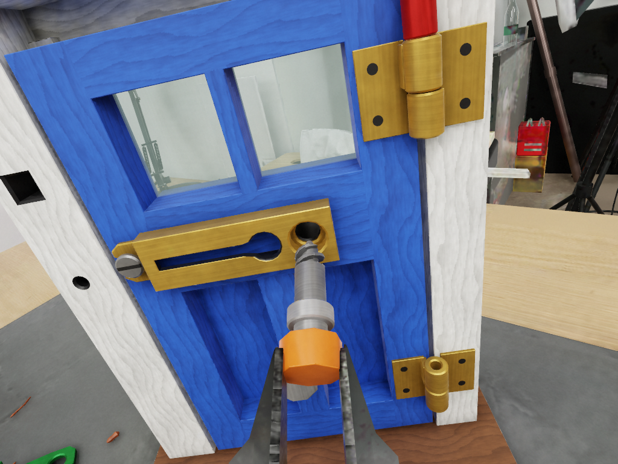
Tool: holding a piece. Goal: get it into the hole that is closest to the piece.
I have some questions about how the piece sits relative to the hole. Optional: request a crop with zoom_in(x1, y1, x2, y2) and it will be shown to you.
zoom_in(260, 100, 500, 340)
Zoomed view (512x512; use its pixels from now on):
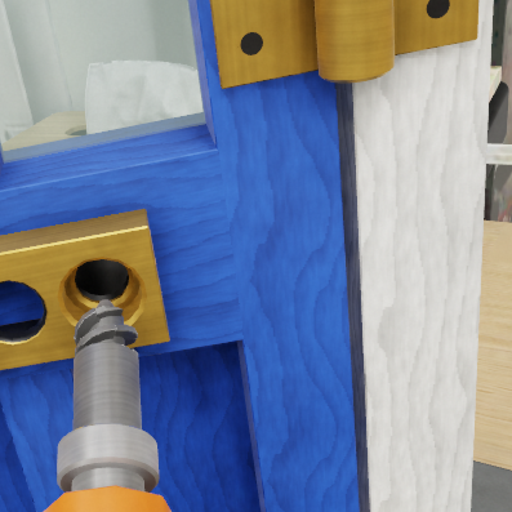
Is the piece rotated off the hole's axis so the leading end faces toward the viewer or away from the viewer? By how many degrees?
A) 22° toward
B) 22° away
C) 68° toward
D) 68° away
A
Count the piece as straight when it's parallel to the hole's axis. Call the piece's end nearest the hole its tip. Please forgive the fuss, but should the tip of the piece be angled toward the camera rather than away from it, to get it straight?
No
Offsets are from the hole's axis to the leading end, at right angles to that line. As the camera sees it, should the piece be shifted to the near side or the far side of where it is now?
the far side
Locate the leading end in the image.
(105, 301)
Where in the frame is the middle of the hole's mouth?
(102, 296)
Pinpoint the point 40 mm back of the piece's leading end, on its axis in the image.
(108, 494)
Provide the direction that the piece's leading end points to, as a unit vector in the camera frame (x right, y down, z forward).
[-0.01, -0.77, 0.64]
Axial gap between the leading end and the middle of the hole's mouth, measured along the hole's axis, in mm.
18.2 mm
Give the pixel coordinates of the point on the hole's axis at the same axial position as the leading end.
(102, 340)
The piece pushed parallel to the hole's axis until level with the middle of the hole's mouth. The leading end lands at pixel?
(104, 259)
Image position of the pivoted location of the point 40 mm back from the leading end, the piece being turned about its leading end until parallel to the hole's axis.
(108, 434)
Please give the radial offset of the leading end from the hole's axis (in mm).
9.1 mm
